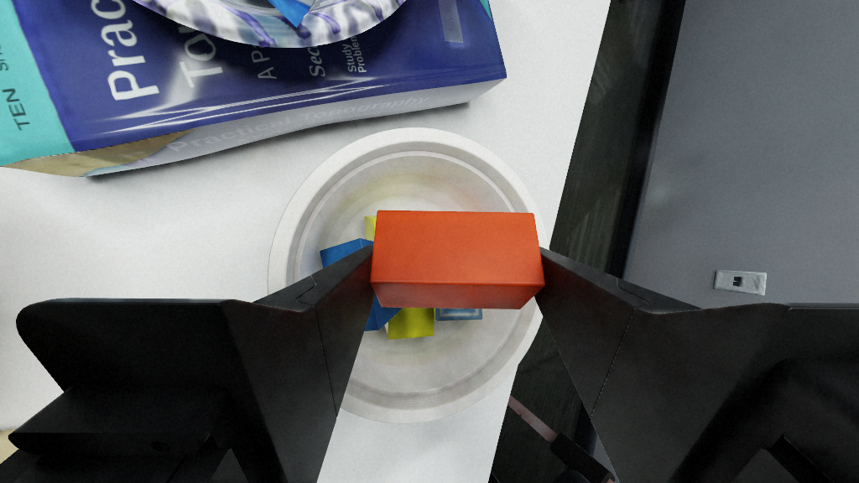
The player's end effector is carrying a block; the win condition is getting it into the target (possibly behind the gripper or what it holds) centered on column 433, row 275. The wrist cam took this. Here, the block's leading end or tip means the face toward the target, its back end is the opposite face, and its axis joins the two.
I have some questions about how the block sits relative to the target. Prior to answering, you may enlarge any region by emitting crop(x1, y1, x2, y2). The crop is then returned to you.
crop(170, 3, 650, 483)
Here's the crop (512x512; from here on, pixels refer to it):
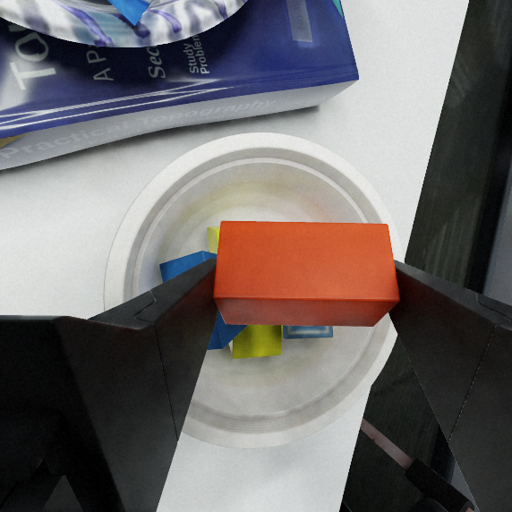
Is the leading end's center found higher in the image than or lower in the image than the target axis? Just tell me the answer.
Higher
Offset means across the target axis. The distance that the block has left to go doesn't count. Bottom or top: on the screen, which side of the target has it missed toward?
top
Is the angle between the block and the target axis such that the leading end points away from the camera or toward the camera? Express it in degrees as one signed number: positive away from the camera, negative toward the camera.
26
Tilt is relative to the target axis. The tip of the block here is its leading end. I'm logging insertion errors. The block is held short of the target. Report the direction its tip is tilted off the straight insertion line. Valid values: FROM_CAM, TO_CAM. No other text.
FROM_CAM
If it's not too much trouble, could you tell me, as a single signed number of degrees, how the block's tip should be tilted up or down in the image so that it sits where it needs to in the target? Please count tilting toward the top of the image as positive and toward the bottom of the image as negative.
+17°
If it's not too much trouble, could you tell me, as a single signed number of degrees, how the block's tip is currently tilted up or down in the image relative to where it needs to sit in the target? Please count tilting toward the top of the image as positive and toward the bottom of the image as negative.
-17°
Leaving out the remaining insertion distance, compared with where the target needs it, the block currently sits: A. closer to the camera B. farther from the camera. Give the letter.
A
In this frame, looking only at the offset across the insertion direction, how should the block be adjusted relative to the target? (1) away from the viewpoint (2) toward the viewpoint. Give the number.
1
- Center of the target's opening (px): (280, 290)
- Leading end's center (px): (298, 289)
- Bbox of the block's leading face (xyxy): [224, 255, 374, 327]
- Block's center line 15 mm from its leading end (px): (302, 277)
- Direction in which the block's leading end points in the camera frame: [-0.01, 0.41, 0.91]
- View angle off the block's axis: 18°
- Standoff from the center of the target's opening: 23.9 mm
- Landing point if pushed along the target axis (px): (279, 283)
